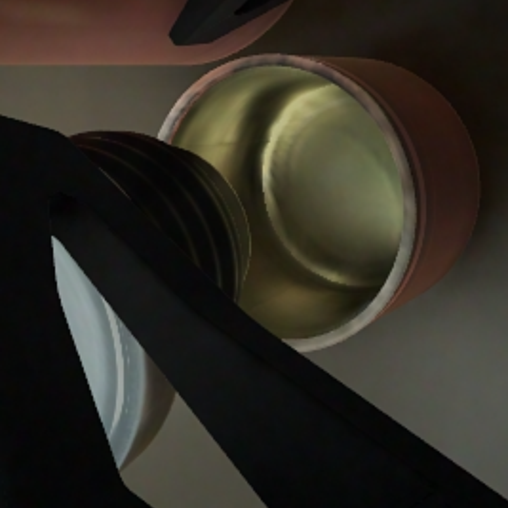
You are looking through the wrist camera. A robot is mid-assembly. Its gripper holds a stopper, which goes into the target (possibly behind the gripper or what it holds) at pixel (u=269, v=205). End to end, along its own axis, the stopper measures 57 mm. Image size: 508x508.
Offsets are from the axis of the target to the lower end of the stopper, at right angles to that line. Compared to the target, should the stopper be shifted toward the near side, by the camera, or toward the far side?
Toward the far side, 5 mm.

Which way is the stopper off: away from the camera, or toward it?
toward

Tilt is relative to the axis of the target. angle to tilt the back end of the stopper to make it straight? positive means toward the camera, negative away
-4°

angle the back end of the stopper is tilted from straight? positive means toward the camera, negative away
+4°

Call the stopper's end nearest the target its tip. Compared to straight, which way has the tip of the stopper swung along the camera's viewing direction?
Away from the camera

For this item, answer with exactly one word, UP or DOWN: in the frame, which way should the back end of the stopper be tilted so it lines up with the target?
UP

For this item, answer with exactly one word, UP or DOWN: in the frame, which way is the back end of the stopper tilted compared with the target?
DOWN

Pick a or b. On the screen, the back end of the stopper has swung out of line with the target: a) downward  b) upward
a
